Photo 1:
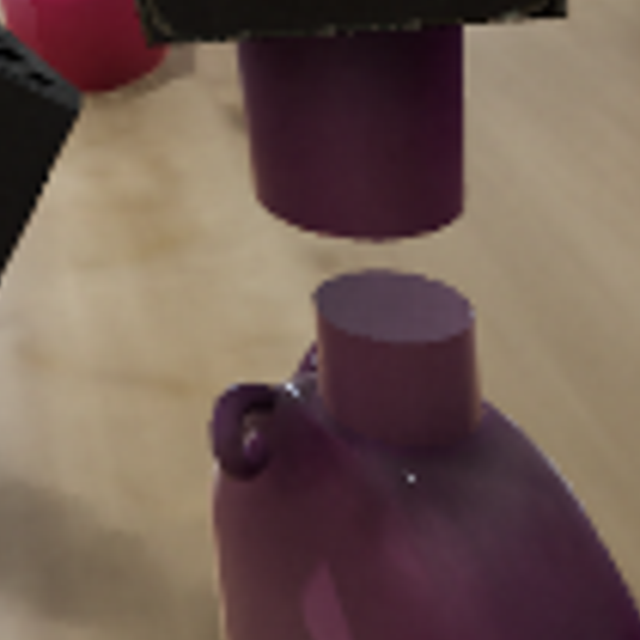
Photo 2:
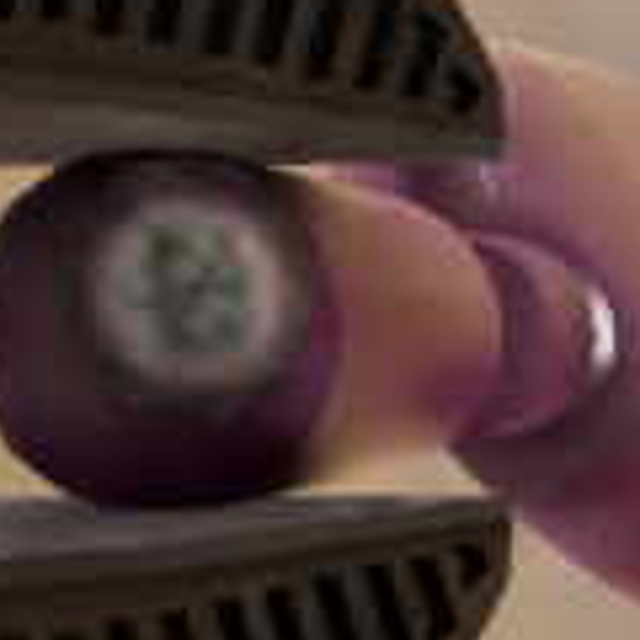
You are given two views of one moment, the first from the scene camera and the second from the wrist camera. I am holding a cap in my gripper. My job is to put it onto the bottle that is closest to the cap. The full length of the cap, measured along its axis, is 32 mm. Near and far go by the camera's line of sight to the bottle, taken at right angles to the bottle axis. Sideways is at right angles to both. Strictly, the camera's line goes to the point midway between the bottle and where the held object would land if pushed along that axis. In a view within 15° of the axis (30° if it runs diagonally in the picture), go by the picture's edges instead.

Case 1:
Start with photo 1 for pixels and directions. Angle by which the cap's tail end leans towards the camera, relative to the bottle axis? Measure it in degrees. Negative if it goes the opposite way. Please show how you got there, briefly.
Leading end at [356, 202]
10 mm back along its center line: [348, 83]
If it were straight, that would be at [347, 84]
The difference has a component of 0.9 px away from the camera
At about 4.73 px/mm, that's 0.9 / 4.73 = 0.2 mm
Its tail end leans asin(0.2 / 10) = 1° that way, so its leading end points towards the camera
So: -1
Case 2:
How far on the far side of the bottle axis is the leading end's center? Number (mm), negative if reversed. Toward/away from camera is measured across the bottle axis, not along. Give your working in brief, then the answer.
Photo 1: leading end at [356, 202], bottle at [391, 304]
Photo 2: leading end at [362, 333], bottle at [449, 338]
Let g be the gap along the axis, d the offset away from photo 1's camera, and s the offset to the right in photo 1
s ≈ -1.9 mm
In photo 1 it looks 7.7 mm out along the axis: 0.88 g + 0.48 d = 7.7
In photo 2 it looks -0.5 mm across the axis (down is positive): -1.0 d + 0.08 s = -0.5
Solving: g = 8.6 mm, d = 0.3 mm
So: +0.3
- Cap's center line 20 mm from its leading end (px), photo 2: [227, 331]
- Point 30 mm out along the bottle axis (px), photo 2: [252, 348]
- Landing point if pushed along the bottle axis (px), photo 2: [414, 331]
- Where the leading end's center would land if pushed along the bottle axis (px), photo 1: [365, 300]
